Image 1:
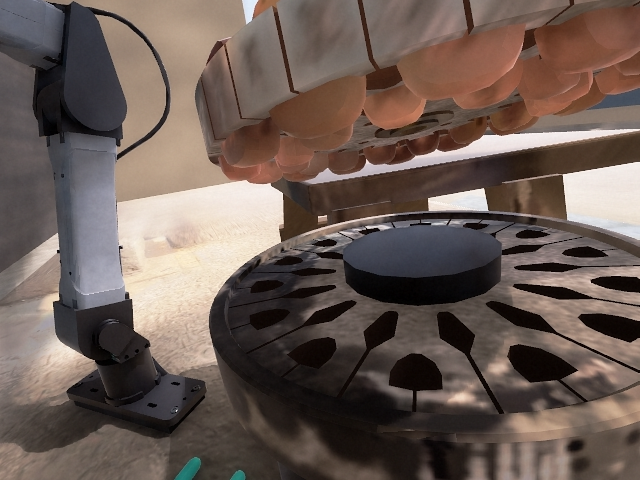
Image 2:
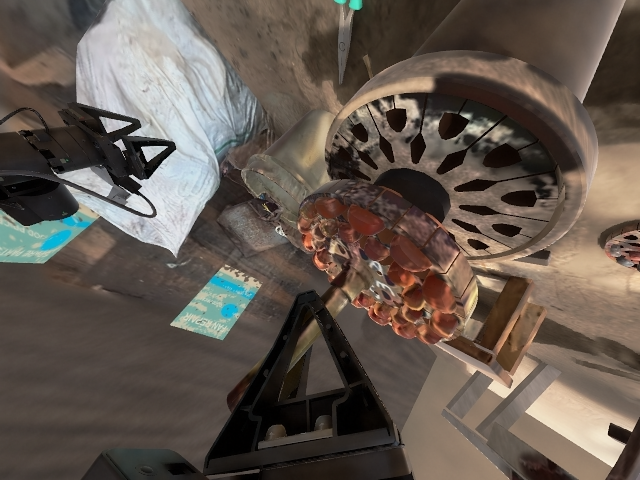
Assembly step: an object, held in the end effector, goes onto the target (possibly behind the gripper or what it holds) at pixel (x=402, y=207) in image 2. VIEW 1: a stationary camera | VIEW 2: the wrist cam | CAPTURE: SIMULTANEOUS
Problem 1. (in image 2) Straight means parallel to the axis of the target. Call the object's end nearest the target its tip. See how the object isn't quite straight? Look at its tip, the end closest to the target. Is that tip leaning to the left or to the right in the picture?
Right
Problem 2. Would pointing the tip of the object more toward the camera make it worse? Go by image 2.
No
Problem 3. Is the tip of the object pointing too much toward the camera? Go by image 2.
No
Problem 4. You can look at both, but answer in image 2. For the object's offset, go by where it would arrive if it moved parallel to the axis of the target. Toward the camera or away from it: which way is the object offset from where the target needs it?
Away
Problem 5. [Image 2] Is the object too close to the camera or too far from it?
Too far
